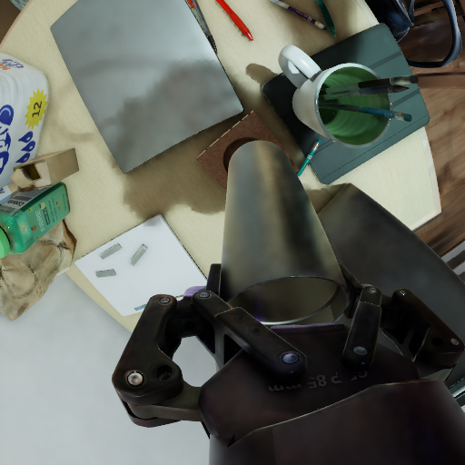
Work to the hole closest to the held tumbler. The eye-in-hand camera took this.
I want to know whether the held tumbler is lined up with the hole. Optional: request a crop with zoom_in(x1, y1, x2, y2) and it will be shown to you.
zoom_in(120, 100, 390, 370)
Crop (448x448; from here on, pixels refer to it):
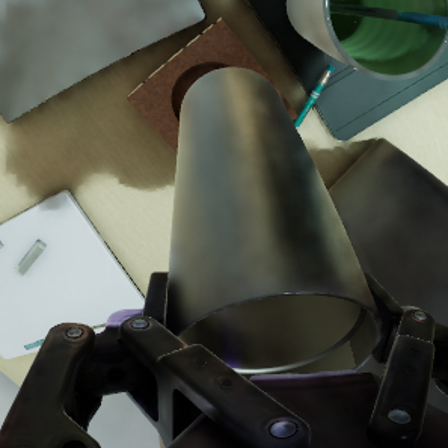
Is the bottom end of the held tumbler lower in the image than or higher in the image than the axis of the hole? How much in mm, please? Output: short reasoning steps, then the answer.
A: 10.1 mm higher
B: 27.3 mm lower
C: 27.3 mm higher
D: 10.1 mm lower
Leading end at (231, 113), hole at (212, 104)
Gap along the axis ≈ 68.9 mm
Pushed straight in, it lands at (228, 93)
Its miss has a component of 11.0 px up in the image
Scale that way ≈ 1.09 px/mm
Offset = 11.0 / 1.09 = 10.1 mm
Answer: A
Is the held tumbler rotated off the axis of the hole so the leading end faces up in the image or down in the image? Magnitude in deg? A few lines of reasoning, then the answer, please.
Leading end at (231, 113)
50 mm back along its center line: (239, 149)
If it were straight, that would be at (235, 135)
The difference has a component of 15.0 px down in the image
At about 1.56 px/mm, that's 15.0 / 1.56 = 9.6 mm
Its tail end leans asin(9.6 / 50) = 11° that way, so its leading end points up in the image
Answer: 11° up
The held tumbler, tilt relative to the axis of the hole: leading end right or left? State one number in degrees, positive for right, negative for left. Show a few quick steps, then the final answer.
Leading end at (231, 113)
50 mm back along its center line: (239, 149)
If it were straight, that would be at (235, 135)
The difference has a component of 4.7 px right
At about 1.65 px/mm, that's 4.7 / 1.65 = 2.8 mm
Its tail end leans asin(2.8 / 50) = 3° that way, so its leading end points left
Answer: -3
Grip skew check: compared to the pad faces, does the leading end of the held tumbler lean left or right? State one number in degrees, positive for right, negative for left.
-1
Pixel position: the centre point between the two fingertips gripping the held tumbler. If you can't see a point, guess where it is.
(260, 282)
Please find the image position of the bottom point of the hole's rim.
(211, 144)
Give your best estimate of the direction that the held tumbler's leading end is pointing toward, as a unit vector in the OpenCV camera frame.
[0.00, -0.66, 0.75]
